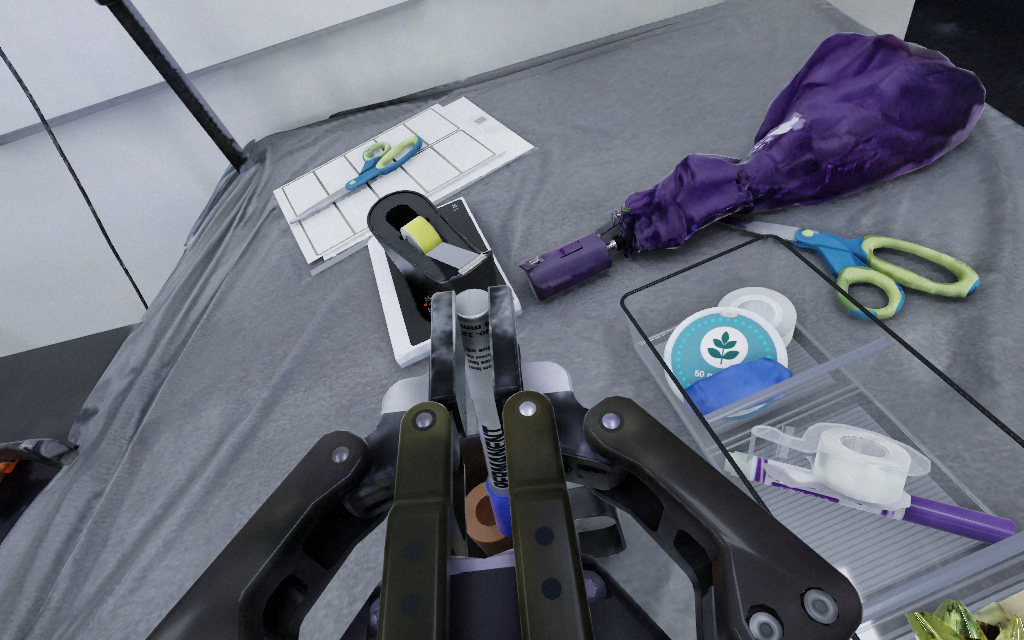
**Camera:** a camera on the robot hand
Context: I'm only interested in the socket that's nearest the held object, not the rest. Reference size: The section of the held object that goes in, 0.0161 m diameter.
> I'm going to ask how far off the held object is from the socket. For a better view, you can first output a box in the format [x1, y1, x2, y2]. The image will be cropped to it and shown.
[460, 460, 580, 580]
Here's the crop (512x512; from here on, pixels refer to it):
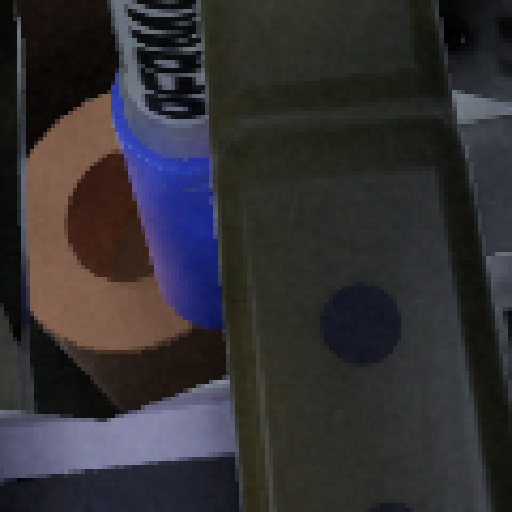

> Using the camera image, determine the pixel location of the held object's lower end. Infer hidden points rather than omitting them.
(218, 266)

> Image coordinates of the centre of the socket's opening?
(130, 213)

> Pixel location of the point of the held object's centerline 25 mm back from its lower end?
(203, 182)

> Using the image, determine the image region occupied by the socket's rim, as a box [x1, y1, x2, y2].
[65, 147, 195, 281]

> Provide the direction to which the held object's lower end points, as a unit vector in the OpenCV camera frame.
[0.07, 0.68, 0.73]

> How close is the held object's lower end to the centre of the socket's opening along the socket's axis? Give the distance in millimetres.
3.2 mm

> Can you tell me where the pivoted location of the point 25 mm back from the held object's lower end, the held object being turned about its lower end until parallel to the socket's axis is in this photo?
(164, 190)

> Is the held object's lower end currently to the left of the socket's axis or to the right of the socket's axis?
Right

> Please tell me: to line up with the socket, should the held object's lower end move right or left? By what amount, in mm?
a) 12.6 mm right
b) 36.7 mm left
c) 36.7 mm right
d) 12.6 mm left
d

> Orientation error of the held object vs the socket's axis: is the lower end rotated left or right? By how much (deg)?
Left, 11 degrees

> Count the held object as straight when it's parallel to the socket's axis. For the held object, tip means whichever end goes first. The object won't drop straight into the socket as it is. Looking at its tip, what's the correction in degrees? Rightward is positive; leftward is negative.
+11°

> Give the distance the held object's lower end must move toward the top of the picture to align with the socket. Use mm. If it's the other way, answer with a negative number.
9.1

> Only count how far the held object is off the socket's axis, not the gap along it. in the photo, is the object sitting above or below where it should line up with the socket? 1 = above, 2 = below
2
